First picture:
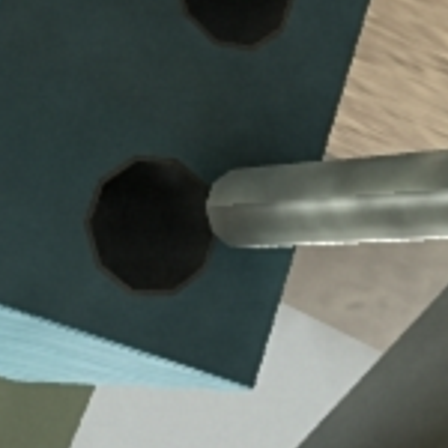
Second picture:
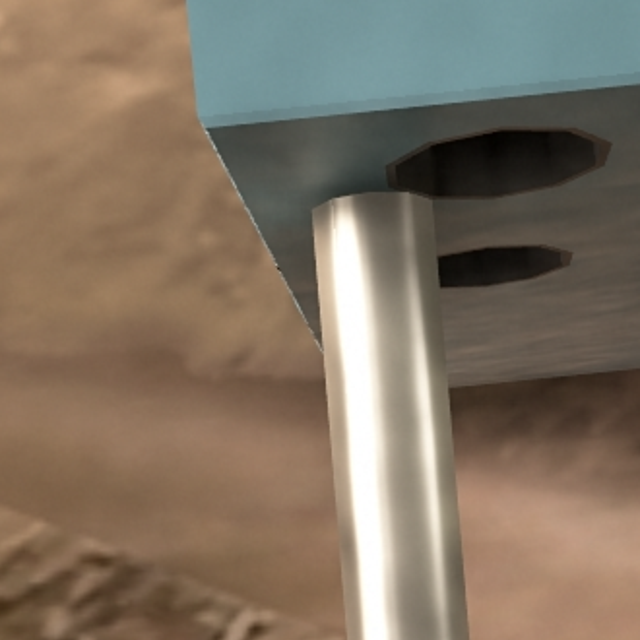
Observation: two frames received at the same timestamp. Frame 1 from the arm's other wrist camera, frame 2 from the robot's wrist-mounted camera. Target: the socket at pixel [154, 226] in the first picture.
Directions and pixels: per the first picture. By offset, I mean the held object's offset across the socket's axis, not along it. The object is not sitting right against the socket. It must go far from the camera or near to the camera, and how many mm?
Near to the camera, by 10.3 mm.
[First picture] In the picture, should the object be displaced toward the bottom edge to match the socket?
Yes
